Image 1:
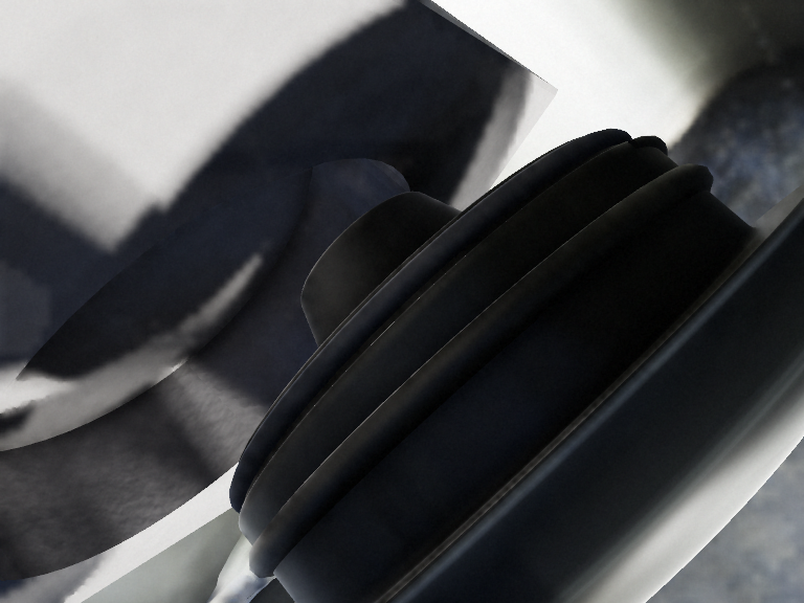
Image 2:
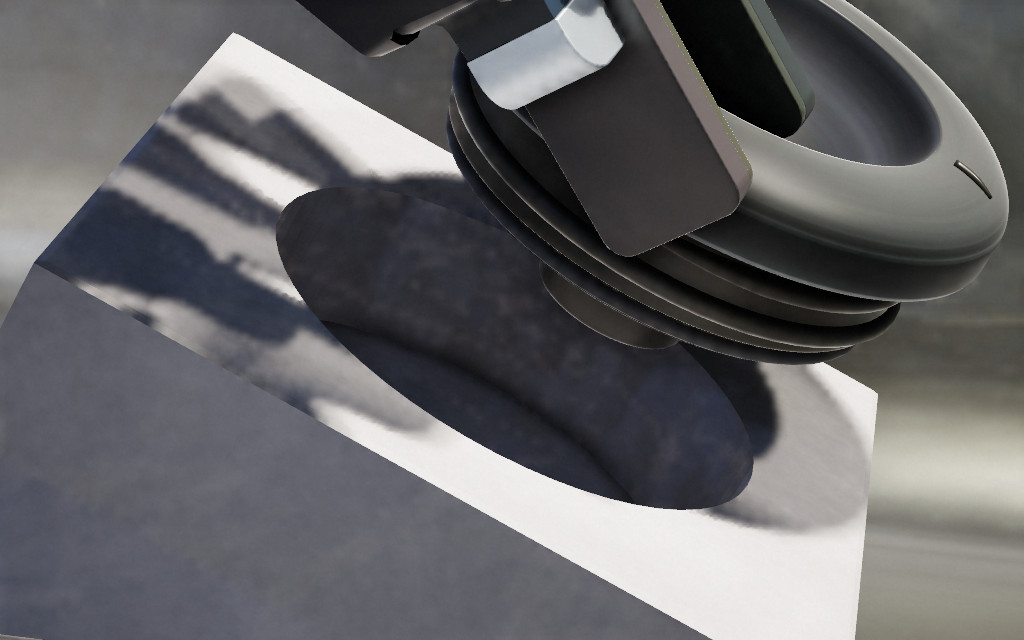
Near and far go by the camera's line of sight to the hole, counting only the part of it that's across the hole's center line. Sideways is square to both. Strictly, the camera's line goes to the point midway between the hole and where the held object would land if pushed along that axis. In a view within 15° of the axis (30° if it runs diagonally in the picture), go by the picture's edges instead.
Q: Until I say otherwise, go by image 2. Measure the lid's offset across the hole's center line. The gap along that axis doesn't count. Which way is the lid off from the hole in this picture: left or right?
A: right

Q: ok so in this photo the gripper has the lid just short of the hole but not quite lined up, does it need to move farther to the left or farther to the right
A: farther to the left

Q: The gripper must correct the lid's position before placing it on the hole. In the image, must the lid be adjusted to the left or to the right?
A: To the left

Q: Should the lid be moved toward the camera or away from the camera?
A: toward the camera

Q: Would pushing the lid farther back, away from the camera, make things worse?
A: Yes

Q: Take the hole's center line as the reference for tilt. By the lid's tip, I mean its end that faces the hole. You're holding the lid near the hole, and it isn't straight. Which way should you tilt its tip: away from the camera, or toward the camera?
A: toward

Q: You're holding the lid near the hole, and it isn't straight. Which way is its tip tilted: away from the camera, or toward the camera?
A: away
